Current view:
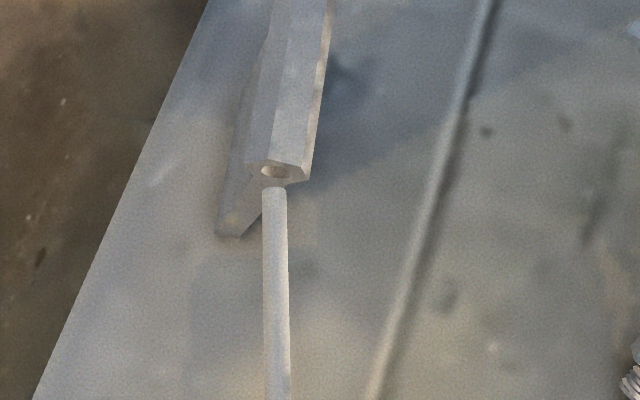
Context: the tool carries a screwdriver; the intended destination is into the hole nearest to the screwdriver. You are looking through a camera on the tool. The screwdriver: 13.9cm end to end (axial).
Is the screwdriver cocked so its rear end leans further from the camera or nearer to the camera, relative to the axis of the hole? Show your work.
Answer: If it were straight, the screwdriver would be seen about 71° from end-on
It's seen about 69° from end-on
Its rear end leans 71 - 69 = 2° nearer to the camera, so its leading end points further from the camera
Answer: nearer

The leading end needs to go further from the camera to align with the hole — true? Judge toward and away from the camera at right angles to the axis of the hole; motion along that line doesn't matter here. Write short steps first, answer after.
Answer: Leading end at [274, 189], hole at [276, 172]
Gap along the axis ≈ 7.7 mm
Pushed straight in, it lands at [280, 151]
Its miss has a component of 21.5 px nearer to the camera
Scale that way ≈ 1.93 px/mm
Offset = 21.5 / 1.93 = 11.1 mm
Answer: yes

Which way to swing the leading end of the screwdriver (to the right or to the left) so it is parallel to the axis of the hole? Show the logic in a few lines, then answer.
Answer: Leading end at [274, 189]
30 mm back along its center line: [277, 358]
If it were straight, that would be at [246, 357]
The difference has a component of 31.5 px to the right
At about 6.01 px/mm, that's 31.5 / 6.01 = 5.2 mm
Its rear end leans asin(5.2 / 30) = 10° that way, so its leading end points to the left
Answer: right
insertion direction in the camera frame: [0.13, -0.94, 0.33]
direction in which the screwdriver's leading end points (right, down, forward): [-0.04, -0.94, 0.34]
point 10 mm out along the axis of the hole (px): [268, 219]
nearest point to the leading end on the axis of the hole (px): [270, 208]
